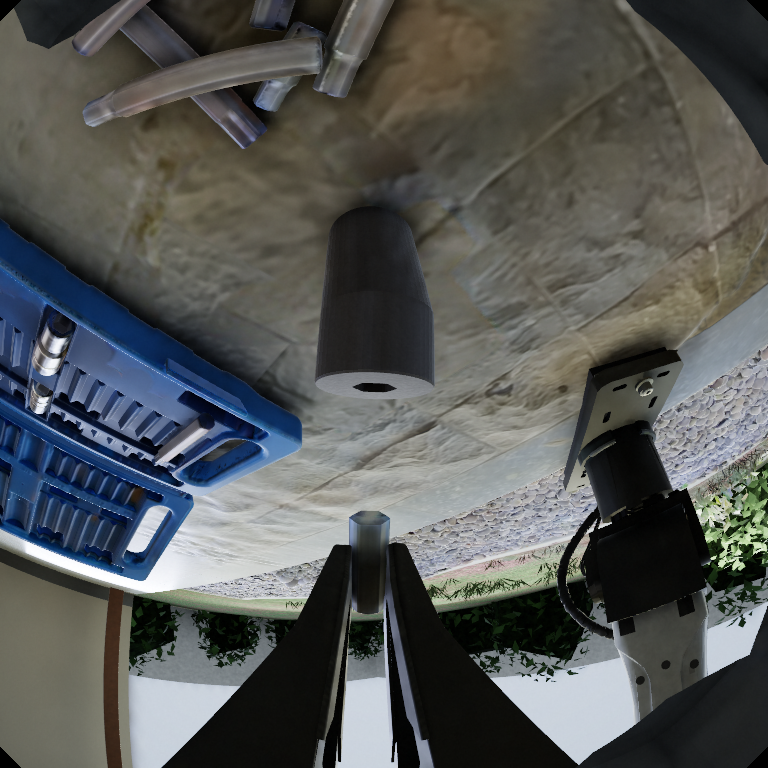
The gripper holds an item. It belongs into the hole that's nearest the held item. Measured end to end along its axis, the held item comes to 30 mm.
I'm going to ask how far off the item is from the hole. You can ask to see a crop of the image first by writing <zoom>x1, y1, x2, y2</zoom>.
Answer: <zoom>180, 350, 550, 720</zoom>
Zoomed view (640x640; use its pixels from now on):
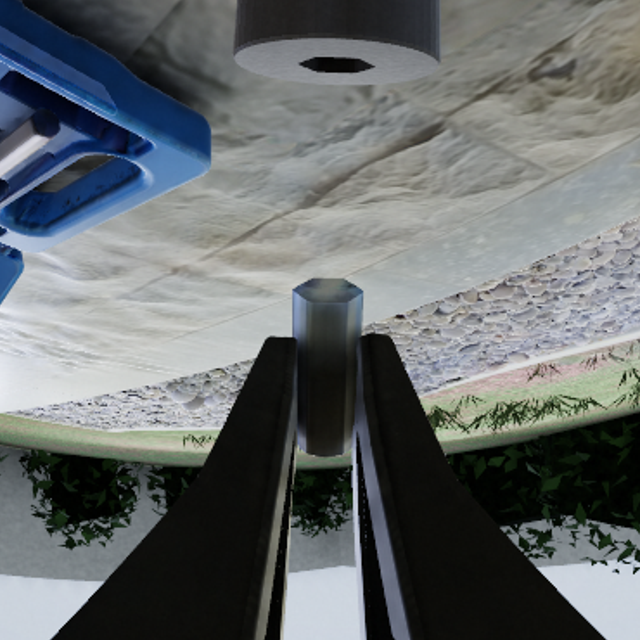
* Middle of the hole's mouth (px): (336, 65)
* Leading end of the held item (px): (328, 287)
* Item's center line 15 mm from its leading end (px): (326, 370)
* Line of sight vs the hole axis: 77°
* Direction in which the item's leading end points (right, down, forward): [0.03, -1.00, 0.00]
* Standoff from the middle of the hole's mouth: 34.8 mm
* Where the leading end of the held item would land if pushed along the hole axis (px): (335, 68)
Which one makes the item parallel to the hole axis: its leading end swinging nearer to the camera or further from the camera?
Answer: Further
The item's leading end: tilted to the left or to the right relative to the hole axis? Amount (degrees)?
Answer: 0°
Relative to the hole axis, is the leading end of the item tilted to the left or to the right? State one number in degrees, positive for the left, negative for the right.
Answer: 0
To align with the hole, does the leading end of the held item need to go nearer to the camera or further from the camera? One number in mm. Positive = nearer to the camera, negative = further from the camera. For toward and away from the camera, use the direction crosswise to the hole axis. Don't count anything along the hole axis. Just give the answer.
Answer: 2.0
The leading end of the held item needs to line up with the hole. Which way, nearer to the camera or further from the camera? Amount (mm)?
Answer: 2.0 mm nearer
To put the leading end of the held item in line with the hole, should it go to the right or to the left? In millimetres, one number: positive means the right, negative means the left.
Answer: 0.2
